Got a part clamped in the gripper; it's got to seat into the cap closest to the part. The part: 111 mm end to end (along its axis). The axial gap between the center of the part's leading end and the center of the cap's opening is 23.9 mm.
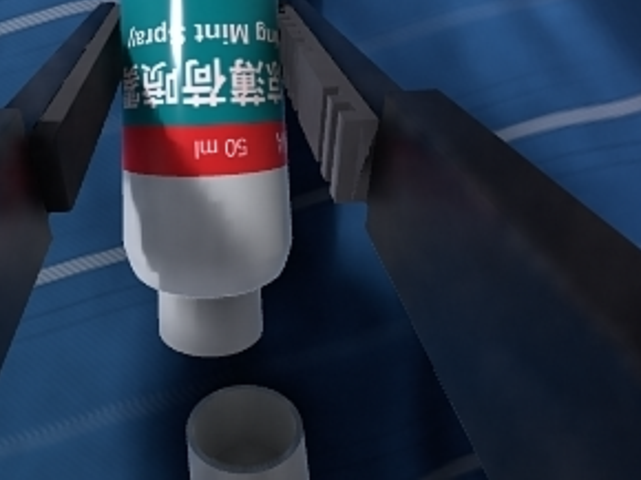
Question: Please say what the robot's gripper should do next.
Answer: Swing the part's tail end 4° left, pivoting on its leading end. Move the part 0.0048 m right and 0.0090 m away from the camera. Then guide it straight in.

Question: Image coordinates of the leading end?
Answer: (210, 325)

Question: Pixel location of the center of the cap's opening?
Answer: (243, 423)

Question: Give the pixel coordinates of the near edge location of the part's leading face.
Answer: (211, 356)

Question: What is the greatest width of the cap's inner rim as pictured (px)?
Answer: 103 px

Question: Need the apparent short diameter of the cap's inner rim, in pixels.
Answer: 77 px

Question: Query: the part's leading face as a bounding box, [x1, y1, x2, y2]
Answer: [159, 300, 262, 356]

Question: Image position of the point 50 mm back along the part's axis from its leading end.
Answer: (201, 75)

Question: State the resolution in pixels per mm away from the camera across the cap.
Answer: 3.6

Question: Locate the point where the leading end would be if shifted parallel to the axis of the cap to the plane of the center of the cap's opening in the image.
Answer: (223, 461)
